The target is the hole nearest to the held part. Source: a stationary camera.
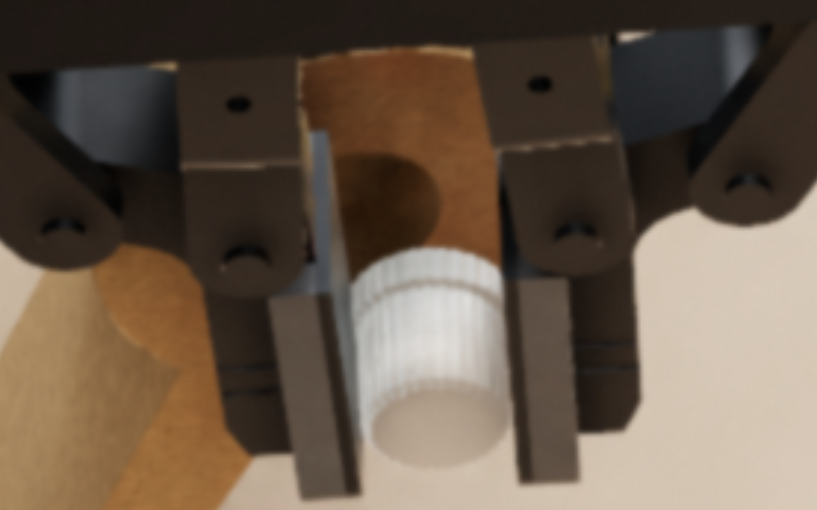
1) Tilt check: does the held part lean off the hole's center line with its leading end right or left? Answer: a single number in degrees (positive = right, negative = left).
12
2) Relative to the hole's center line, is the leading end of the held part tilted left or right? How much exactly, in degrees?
Right, 12 degrees
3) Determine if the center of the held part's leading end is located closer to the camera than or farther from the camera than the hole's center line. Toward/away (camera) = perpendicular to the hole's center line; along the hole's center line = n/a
Farther
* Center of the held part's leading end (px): (429, 296)
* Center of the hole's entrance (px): (342, 221)
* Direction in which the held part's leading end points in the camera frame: [-0.06, -0.80, 0.60]
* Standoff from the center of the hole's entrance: 0.009 m
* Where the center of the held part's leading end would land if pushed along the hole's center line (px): (410, 233)
